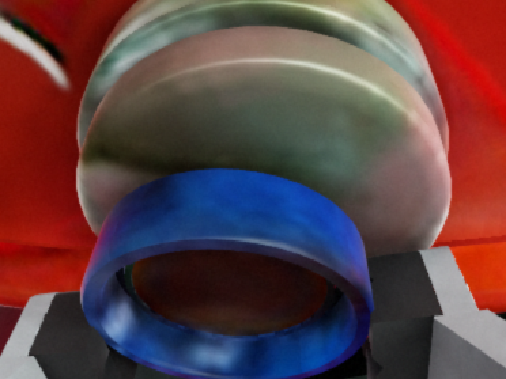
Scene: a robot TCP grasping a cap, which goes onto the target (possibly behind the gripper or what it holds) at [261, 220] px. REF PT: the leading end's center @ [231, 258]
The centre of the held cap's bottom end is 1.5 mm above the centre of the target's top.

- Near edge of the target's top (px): [276, 60]
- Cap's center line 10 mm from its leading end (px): [226, 316]
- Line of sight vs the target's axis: 50°
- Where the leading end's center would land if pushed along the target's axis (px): [232, 250]
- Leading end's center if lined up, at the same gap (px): [261, 229]
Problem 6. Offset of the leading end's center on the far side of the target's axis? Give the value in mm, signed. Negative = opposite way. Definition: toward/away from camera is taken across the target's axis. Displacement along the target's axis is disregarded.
+7.6
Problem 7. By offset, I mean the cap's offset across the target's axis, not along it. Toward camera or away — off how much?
7.6 mm away from the camera.
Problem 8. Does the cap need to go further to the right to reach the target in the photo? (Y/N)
Y
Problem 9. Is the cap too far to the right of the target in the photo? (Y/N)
N
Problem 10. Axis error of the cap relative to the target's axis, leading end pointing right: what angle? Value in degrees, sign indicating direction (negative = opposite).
0
